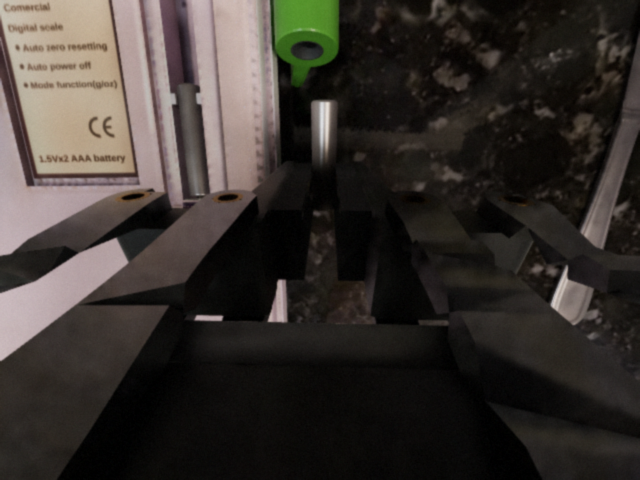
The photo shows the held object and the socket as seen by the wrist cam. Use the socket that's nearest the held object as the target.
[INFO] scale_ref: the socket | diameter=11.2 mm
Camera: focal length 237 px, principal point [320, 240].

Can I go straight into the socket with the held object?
Not yet. Swing the held object's rear end 14° toward the camera, pivoting on its leading end. Shift the held object 6.6 mm left and 1.8 mm away from the camera. Then slide it straight in.
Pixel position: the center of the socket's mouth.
[307, 51]
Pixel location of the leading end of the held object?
[324, 100]
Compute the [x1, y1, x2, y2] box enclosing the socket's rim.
[292, 42, 321, 59]
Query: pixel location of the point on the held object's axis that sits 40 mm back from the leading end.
[323, 201]
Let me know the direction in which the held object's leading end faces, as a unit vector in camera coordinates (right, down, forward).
[0.00, -0.90, -0.43]
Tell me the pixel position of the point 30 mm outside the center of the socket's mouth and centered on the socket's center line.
[308, 135]
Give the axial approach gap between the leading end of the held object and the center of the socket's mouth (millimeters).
17.7 mm
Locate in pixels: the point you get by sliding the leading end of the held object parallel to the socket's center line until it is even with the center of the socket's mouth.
[324, 48]
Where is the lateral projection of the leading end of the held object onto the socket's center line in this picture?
[307, 102]
